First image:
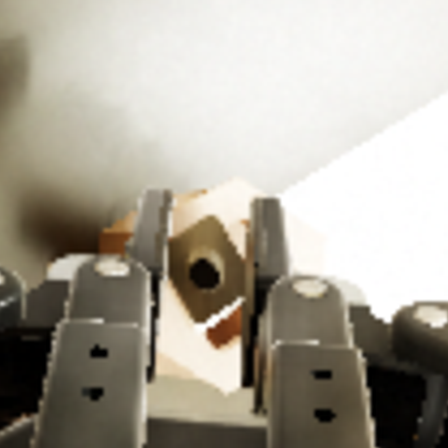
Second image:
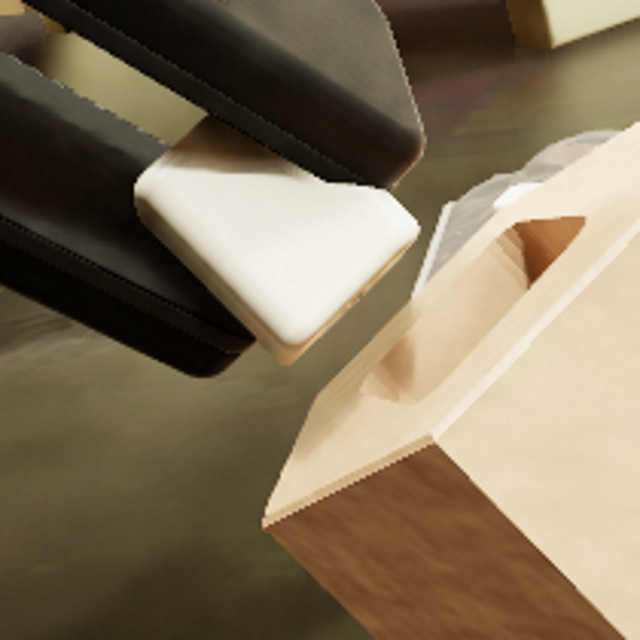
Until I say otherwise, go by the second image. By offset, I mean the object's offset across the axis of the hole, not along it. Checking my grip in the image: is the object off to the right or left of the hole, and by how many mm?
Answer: Left, 6.3 mm
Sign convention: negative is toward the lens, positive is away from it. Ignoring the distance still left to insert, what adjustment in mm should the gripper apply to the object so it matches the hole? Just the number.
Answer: -2.9
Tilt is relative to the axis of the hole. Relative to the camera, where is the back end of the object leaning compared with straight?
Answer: Away from the camera
